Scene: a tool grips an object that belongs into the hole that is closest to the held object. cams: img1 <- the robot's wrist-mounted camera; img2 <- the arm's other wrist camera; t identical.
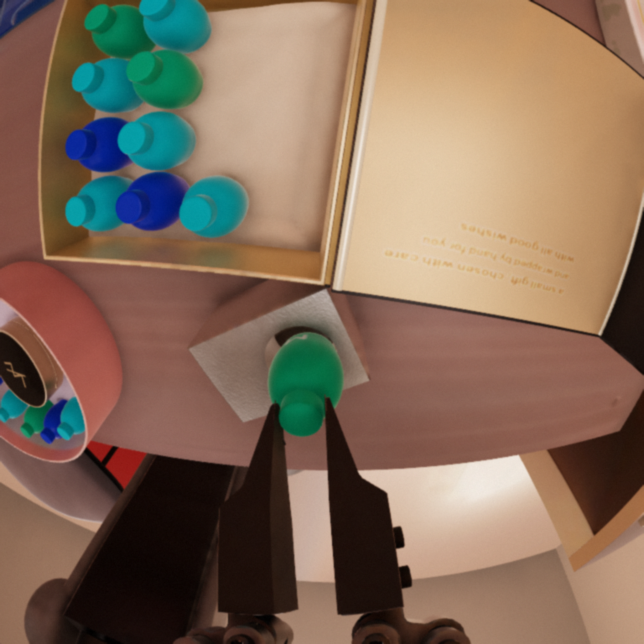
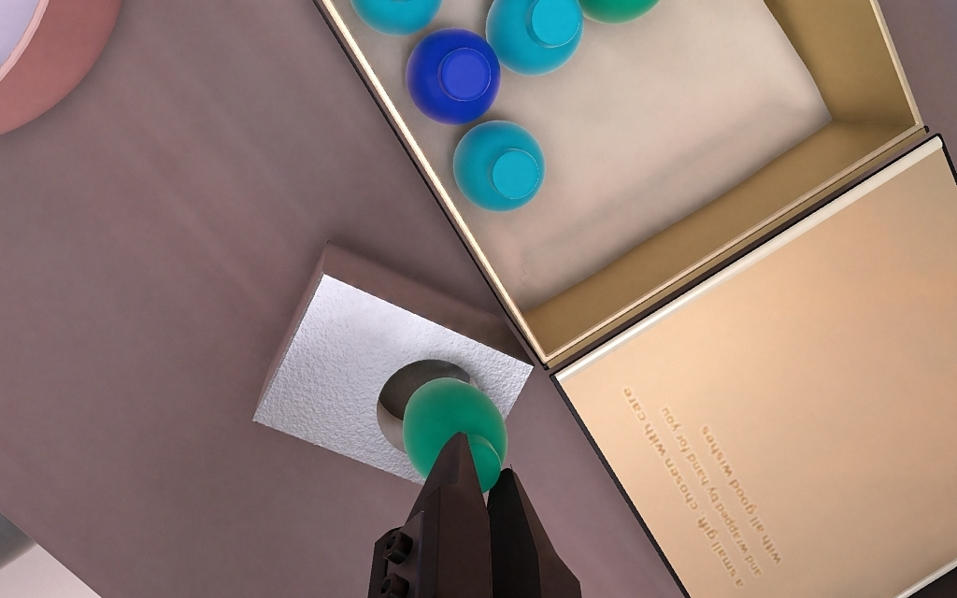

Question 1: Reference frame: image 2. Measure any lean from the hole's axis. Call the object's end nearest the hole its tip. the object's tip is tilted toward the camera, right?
no

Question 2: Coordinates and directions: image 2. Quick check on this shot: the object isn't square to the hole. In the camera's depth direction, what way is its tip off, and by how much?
Away from the camera, 3.3°

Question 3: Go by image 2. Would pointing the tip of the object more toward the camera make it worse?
No

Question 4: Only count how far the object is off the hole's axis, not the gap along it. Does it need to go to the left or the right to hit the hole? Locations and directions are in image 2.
left

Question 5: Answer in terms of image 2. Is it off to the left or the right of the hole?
right

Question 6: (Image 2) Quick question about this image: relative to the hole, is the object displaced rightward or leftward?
It's displaced rightward.

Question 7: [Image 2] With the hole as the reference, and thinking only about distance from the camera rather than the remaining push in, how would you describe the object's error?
Further from the camera than the target

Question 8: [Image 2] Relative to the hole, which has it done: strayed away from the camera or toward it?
away

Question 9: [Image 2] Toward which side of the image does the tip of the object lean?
Left

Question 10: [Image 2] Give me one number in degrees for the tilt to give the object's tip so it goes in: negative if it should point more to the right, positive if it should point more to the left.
-4.9°

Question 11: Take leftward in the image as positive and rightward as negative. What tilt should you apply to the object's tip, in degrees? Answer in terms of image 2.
-4.9°
